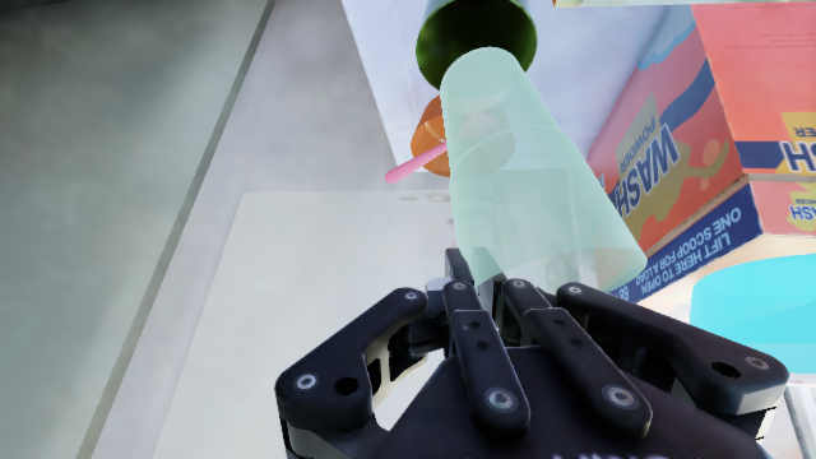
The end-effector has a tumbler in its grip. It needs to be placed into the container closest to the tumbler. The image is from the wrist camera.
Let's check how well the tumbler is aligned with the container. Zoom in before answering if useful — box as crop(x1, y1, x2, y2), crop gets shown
crop(290, 0, 730, 440)
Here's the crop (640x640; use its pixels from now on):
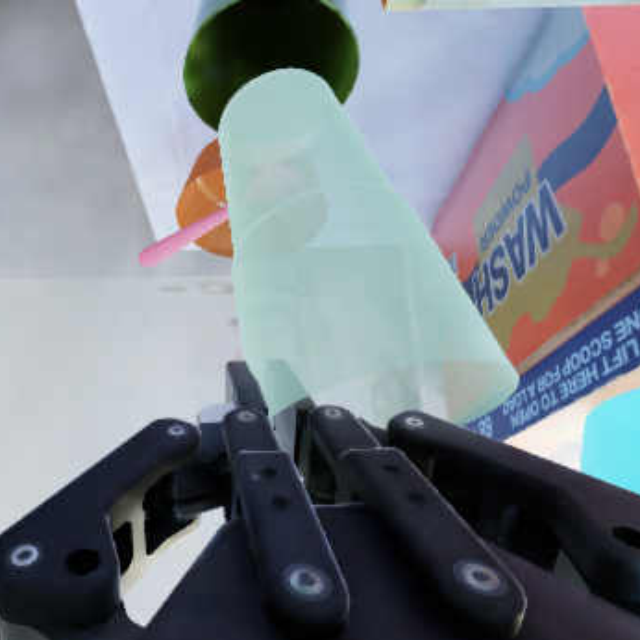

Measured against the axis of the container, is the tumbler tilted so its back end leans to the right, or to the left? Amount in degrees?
Right, 13 degrees

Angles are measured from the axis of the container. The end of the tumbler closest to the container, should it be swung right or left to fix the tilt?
It should be swung right.

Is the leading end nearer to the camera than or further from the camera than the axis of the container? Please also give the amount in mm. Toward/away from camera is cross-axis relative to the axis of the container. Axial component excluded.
Further, 12.1 mm

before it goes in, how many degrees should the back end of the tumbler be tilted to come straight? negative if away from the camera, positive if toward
-4°

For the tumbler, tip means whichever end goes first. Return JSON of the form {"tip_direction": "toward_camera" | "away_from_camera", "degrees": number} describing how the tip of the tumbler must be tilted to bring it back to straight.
{"tip_direction": "toward_camera", "degrees": 4}

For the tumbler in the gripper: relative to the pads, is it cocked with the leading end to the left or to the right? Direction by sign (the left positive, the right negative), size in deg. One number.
+5

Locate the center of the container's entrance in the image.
[268, 78]

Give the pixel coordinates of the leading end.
[274, 121]

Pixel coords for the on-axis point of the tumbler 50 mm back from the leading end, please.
[302, 200]

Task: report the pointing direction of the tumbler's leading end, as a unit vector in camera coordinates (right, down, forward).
[-0.12, -0.85, 0.51]

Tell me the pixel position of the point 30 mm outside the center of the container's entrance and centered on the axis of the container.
[267, 127]

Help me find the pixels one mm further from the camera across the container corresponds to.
2.0

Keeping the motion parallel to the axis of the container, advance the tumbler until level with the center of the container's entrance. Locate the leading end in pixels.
[275, 100]
